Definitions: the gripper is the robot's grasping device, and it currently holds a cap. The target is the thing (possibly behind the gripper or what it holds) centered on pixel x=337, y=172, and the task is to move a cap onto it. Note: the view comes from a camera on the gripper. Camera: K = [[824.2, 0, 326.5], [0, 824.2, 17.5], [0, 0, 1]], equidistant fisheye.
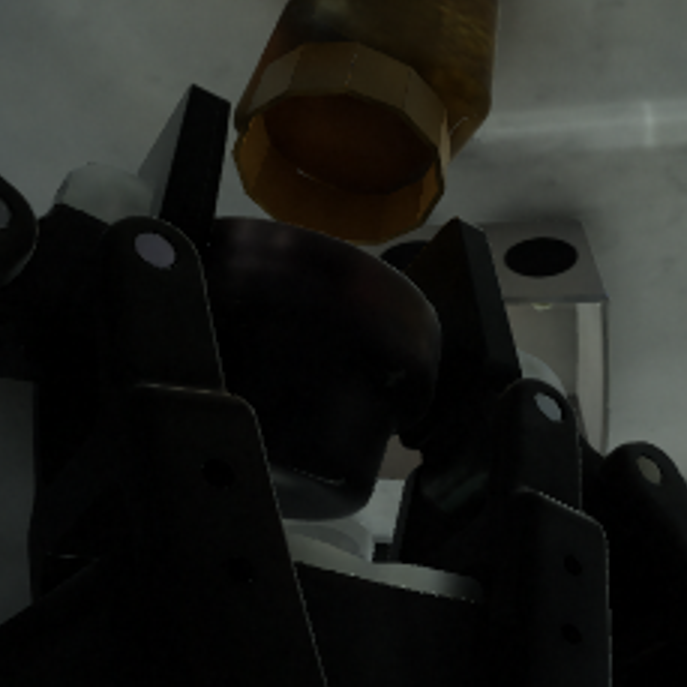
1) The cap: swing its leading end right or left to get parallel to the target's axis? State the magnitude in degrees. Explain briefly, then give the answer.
Leading end at (295, 299)
20 mm back along its center line: (261, 413)
If it were straight, that would be at (264, 407)
The difference has a component of 1.3 px left
At about 7.2 px/mm, that's 1.3 / 7.2 = 0.2 mm
Its back end leans asin(0.2 / 20) = 1° that way, so its leading end points right
Answer: left, 1°

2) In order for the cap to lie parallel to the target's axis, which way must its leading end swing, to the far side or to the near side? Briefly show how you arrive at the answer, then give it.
Leading end at (295, 299)
20 mm back along its center line: (261, 413)
If it were straight, that would be at (264, 407)
The difference has a component of 7.5 px to the far side
At about 3.31 px/mm, that's 7.5 / 3.31 = 2.3 mm
Its back end leans asin(2.3 / 20) = 7° that way, so its leading end points to the near side
Answer: far side

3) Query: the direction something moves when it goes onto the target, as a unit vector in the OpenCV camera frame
[0.19, -0.53, 0.83]

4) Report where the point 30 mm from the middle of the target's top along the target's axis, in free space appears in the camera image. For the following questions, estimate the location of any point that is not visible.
(301, 302)

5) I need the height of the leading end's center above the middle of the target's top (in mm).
29.5 mm

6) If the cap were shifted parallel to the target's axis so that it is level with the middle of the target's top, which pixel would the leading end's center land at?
(331, 172)
